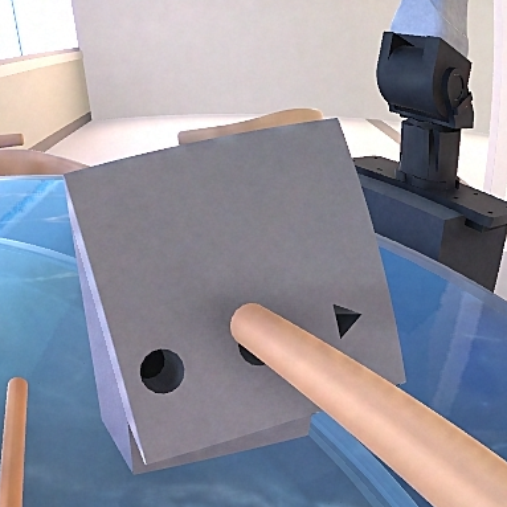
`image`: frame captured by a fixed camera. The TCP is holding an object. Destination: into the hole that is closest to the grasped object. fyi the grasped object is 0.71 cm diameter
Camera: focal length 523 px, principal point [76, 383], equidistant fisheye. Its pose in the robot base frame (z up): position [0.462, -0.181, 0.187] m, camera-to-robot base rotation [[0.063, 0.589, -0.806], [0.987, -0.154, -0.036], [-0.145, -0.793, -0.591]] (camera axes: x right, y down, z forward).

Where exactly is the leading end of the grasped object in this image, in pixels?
[249, 323]
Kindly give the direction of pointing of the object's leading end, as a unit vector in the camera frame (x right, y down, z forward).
[-0.09, -0.36, 0.93]
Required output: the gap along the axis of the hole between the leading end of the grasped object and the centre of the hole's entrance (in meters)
0.0088
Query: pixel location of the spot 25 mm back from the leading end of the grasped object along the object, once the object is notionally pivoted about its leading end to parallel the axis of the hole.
[312, 326]
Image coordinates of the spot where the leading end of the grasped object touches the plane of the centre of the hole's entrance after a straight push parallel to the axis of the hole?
[234, 323]
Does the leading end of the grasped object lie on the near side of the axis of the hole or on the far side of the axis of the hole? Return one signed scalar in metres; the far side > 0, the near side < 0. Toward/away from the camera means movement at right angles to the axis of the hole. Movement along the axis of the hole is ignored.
-0.0051
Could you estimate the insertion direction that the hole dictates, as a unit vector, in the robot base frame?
[-0.87, 0.00, -0.49]
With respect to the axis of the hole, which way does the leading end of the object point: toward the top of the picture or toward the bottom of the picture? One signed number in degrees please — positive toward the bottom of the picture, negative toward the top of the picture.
-13
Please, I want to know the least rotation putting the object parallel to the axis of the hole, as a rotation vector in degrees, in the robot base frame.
[2, -15, -3]
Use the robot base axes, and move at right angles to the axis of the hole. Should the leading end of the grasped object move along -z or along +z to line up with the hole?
-z
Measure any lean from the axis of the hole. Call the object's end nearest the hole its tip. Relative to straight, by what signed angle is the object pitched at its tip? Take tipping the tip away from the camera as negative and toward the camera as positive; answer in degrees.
+7°
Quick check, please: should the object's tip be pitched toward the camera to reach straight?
No
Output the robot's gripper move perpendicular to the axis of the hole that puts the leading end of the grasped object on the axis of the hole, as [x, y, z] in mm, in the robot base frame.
[2.2, 4.2, -3.8]
